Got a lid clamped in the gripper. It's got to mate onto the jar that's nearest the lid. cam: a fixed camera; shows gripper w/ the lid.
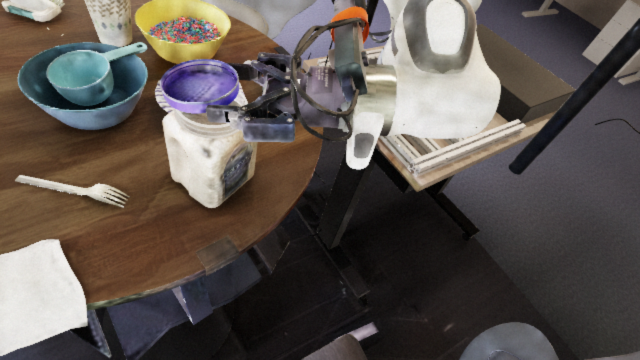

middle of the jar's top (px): [211, 102]
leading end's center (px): [202, 90]
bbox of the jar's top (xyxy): [174, 80, 247, 126]
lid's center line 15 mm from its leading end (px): [200, 80]
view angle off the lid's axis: 55°
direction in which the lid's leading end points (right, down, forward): [-0.06, 0.65, 0.76]
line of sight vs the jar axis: 51°
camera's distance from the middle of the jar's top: 50.7 cm
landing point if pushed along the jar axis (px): [202, 99]
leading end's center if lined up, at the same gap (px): [211, 92]

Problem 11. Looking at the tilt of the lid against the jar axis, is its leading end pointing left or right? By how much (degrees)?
right, 8°

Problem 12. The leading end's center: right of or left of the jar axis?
left

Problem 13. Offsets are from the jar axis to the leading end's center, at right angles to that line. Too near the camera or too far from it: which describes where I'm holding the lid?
Too far from it.

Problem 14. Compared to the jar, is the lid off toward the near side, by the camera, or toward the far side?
Toward the far side, 3.7 mm.

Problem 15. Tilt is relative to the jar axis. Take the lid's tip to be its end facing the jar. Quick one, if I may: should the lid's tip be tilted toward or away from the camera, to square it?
Away
